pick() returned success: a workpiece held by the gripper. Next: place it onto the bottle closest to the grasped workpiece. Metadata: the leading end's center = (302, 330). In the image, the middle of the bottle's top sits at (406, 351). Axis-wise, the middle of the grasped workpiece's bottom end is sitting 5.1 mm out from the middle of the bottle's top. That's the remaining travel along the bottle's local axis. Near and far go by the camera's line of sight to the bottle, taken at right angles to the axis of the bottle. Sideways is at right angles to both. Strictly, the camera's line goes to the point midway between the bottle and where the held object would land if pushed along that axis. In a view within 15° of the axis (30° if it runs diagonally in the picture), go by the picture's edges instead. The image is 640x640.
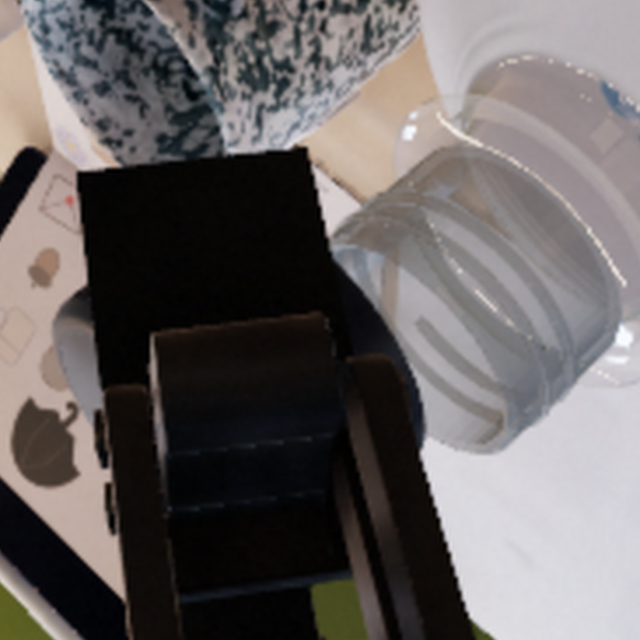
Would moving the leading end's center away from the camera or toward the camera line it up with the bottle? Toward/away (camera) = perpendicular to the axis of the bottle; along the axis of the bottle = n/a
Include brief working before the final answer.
Leading end at (302, 330), bottle at (406, 351)
Gap along the axis ≈ 5.1 mm
Pushed straight on, it lands at (341, 296)
Its miss has a component of 13.2 px away from the camera
Scale that way ≈ 4.65 px/mm
Offset = 13.2 / 4.65 = 2.8 mm
Answer: toward
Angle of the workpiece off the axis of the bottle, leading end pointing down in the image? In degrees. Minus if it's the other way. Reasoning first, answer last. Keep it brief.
Leading end at (302, 330)
10 mm back along its center line: (222, 397)
If it were straight, that would be at (222, 398)
The difference has a component of 0.9 px up in the image
At about 11.38 px/mm, that's 0.9 / 11.38 = 0.1 mm
Its tail end leans asin(0.1 / 10) = 1° that way, so its leading end points down in the image
Answer: 1
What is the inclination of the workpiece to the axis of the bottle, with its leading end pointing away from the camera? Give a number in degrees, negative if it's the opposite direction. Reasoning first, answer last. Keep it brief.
Leading end at (302, 330)
10 mm back along its center line: (222, 397)
If it were straight, that would be at (222, 398)
The difference has a component of 0.2 px toward the camera
At about 3.62 px/mm, that's 0.2 / 3.62 = 0.1 mm
Its tail end leans asin(0.1 / 10) = 1° that way, so its leading end points away from the camera
Answer: 1
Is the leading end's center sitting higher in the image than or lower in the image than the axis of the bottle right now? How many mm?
higher, 7.6 mm
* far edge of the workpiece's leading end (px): (260, 372)
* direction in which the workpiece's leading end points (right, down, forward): [0.72, -0.59, 0.37]
